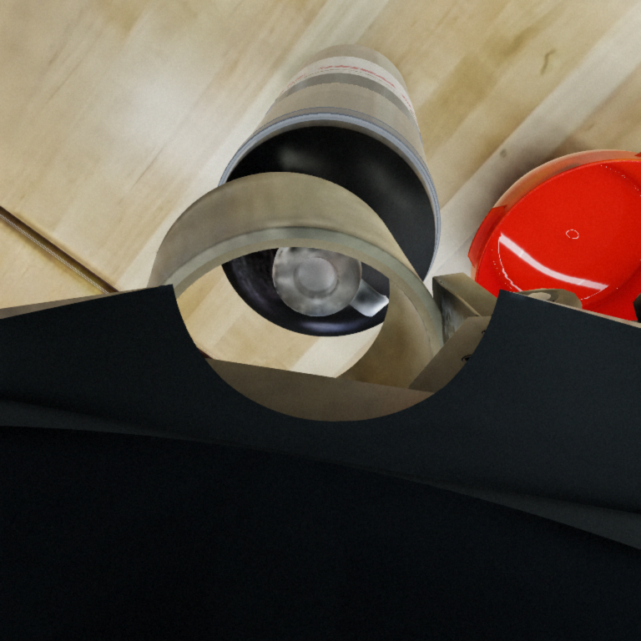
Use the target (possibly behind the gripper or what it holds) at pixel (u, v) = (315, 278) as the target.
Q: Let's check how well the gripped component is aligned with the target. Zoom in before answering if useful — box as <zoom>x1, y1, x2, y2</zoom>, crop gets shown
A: <zoom>90, 130, 450, 490</zoom>
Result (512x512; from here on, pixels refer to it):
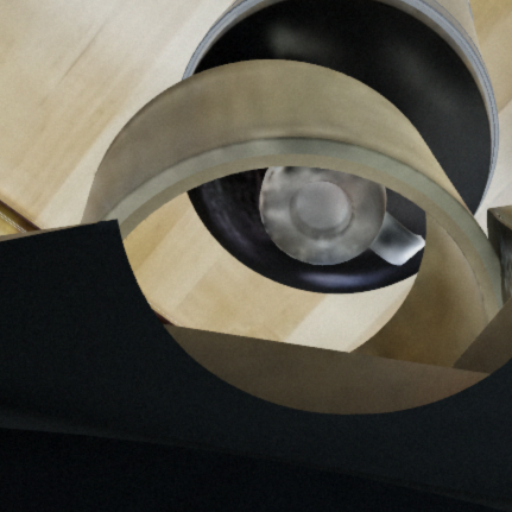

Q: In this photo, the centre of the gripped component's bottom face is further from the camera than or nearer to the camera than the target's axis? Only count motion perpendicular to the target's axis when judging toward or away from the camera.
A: Further

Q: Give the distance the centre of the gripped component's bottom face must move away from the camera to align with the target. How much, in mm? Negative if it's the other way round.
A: -2.7

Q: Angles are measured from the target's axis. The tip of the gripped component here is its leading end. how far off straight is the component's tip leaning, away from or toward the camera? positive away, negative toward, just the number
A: +4°

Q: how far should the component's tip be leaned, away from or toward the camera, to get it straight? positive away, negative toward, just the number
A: -4°

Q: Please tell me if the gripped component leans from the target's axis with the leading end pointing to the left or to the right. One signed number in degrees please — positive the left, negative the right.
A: 10
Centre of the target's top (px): (321, 211)
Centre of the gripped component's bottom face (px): (269, 237)
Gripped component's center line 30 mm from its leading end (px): (282, 310)
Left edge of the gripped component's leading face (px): (87, 202)
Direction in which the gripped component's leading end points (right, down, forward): [-0.11, -0.40, 0.91]
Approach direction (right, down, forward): [0.07, -0.43, 0.90]
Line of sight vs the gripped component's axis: 22°
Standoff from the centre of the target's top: 10.9 mm
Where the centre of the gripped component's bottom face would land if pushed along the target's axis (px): (276, 213)
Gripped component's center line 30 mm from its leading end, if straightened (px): (245, 316)
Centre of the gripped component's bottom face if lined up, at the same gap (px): (316, 234)
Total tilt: 11°
